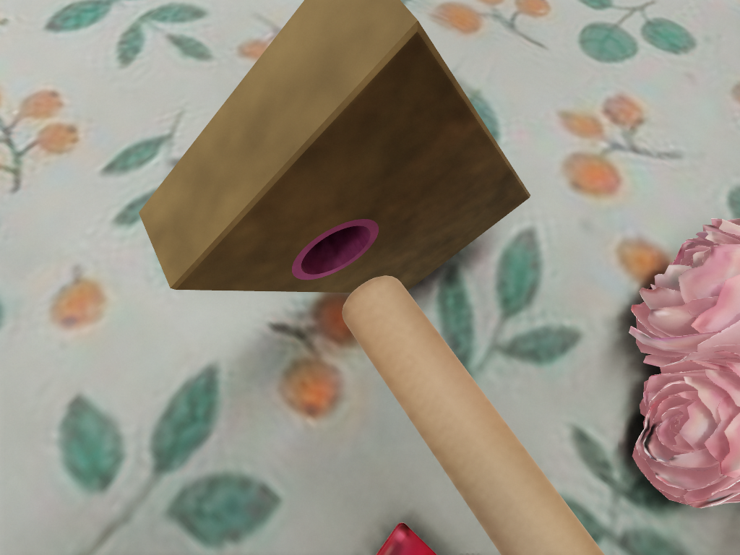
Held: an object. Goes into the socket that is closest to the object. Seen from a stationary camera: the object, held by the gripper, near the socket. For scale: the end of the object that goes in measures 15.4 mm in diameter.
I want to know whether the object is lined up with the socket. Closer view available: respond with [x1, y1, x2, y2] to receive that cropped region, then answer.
[220, 110, 630, 520]
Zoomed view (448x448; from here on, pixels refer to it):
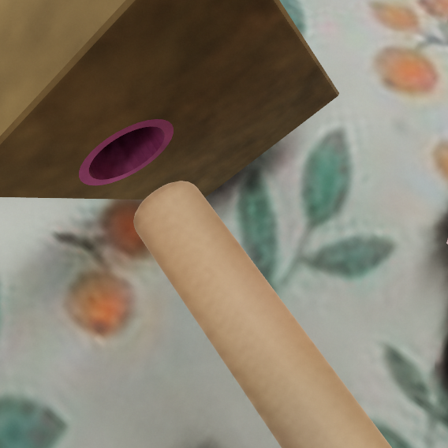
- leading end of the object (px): (155, 193)
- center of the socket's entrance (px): (127, 154)
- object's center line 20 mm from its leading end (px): (212, 273)
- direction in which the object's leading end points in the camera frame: [-0.56, -0.77, 0.29]
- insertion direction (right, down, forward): [-0.50, -0.81, 0.32]
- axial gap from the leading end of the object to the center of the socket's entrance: 12.6 mm
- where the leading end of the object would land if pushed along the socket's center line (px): (126, 146)
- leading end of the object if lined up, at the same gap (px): (155, 200)
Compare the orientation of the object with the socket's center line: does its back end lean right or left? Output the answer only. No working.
right
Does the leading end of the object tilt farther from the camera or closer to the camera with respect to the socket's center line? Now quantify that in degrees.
1° closer
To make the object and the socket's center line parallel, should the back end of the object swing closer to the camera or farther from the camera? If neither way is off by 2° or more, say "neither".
neither
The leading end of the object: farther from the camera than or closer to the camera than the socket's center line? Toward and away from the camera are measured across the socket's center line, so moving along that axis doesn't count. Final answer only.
closer
